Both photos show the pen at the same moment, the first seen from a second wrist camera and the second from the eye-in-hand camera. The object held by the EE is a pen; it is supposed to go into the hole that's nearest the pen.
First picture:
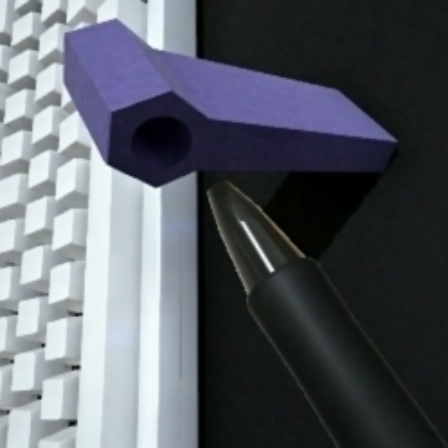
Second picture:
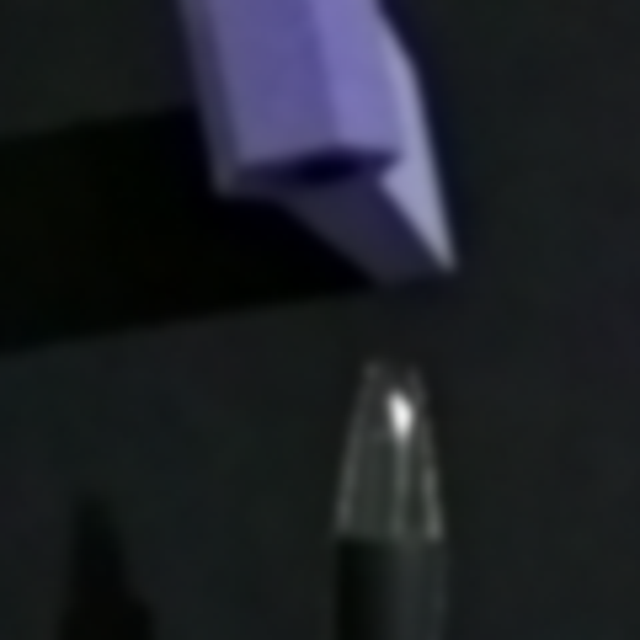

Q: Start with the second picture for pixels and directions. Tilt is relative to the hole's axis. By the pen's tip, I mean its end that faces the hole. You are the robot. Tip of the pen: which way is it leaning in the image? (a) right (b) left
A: a
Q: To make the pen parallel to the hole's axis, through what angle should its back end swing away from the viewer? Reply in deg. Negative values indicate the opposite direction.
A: -11
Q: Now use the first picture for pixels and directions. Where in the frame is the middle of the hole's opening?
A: [163, 143]
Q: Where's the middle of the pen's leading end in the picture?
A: [218, 189]
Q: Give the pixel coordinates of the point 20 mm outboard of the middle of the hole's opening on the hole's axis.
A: [209, 213]
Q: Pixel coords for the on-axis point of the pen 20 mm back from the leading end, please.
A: [293, 297]
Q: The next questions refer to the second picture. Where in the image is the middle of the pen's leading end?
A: [391, 360]
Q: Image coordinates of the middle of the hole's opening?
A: [312, 174]
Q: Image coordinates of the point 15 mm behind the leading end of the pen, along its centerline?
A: [389, 512]
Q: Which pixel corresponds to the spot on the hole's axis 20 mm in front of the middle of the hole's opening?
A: [347, 368]
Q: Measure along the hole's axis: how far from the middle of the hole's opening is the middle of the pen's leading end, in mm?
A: 19.9 mm
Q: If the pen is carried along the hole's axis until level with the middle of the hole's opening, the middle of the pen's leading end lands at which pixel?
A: [356, 166]
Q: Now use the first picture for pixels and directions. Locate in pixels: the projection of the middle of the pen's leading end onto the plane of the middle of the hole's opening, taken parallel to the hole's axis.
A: [169, 120]
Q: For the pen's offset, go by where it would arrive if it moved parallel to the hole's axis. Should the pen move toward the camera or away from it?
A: away
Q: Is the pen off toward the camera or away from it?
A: toward
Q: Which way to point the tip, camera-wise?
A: Away from the camera.
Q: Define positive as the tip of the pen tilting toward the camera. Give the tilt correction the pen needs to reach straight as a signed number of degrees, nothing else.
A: -15
